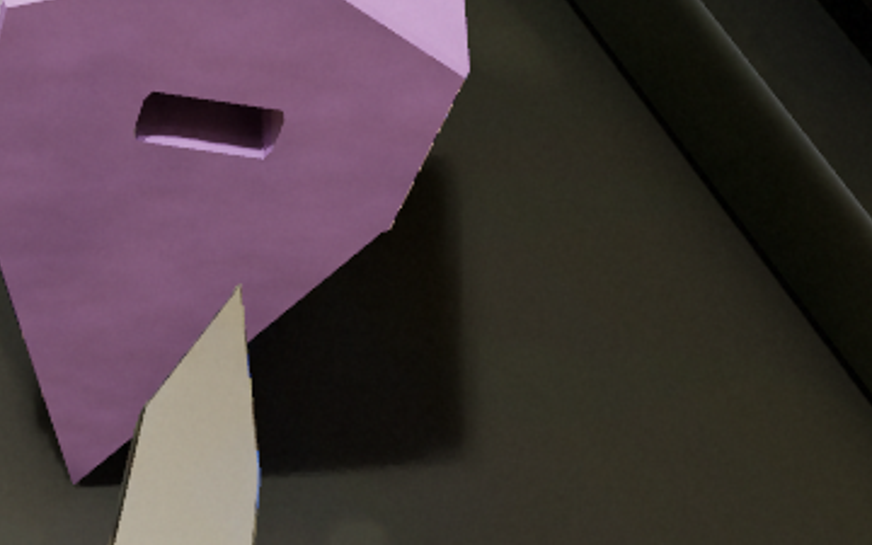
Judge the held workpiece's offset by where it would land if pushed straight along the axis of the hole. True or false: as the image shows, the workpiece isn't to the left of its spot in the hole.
True
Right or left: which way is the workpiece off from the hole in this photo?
It's off to the right.
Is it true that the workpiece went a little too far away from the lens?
No
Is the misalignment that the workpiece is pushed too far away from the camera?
No
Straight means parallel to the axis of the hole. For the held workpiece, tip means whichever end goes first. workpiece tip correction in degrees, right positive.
-11.8
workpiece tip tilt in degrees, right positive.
11.8
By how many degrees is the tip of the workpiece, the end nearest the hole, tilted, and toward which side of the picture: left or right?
11.8° to the right
